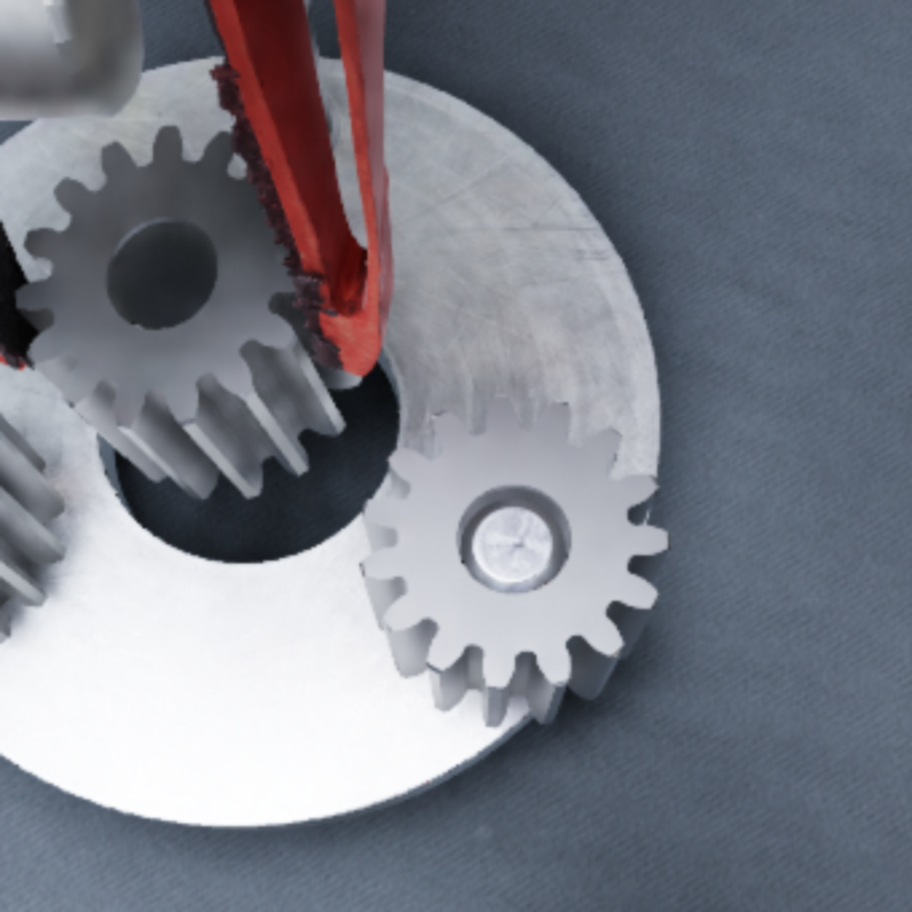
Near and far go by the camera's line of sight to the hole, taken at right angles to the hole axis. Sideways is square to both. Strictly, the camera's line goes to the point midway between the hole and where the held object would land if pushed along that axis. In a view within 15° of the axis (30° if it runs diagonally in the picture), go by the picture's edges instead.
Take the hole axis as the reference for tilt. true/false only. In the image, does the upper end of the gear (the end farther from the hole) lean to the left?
true
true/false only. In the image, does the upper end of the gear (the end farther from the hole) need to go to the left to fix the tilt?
false
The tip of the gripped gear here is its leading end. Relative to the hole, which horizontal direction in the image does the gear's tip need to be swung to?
Left
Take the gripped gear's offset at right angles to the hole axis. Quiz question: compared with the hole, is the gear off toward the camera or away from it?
Away from it
